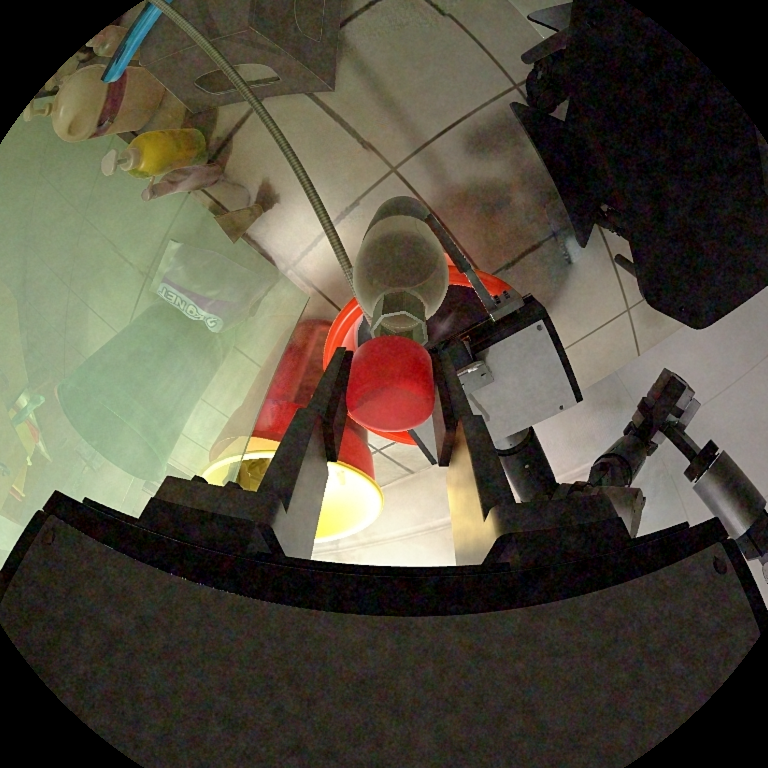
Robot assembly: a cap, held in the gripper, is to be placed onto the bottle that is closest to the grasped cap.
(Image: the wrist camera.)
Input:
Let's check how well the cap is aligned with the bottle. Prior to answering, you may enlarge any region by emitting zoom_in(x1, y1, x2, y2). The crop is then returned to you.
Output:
zoom_in(330, 290, 470, 430)
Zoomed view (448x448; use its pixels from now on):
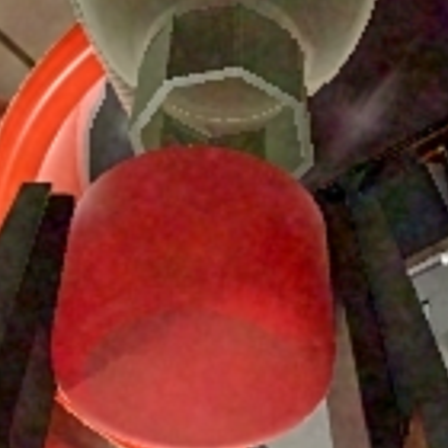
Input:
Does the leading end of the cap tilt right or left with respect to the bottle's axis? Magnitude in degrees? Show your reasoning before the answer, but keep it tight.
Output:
Leading end at [198, 236]
20 mm back along its center line: [192, 362]
If it were straight, that would be at [193, 351]
The difference has a component of 0.1 px left
At about 9.2 px/mm, that's 0.1 / 9.2 = 0.0 mm
Its tail end leans asin(0.0 / 20) = 0° that way
Answer: 0°
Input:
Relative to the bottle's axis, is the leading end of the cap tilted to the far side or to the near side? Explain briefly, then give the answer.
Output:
Leading end at [198, 236]
20 mm back along its center line: [192, 362]
If it were straight, that would be at [193, 351]
The difference has a component of 11.3 px to the far side
At about 6.47 px/mm, that's 11.3 / 6.47 = 1.7 mm
Its tail end leans asin(1.7 / 20) = 5° that way, so its leading end points to the near side
Answer: near side
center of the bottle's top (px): [221, 147]
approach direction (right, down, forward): [0.05, -0.67, 0.74]
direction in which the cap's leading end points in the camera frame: [0.05, -0.73, 0.68]
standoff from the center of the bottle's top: 19.5 mm
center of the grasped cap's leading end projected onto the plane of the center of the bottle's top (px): [202, 149]
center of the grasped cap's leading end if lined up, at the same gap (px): [220, 234]
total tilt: 5°
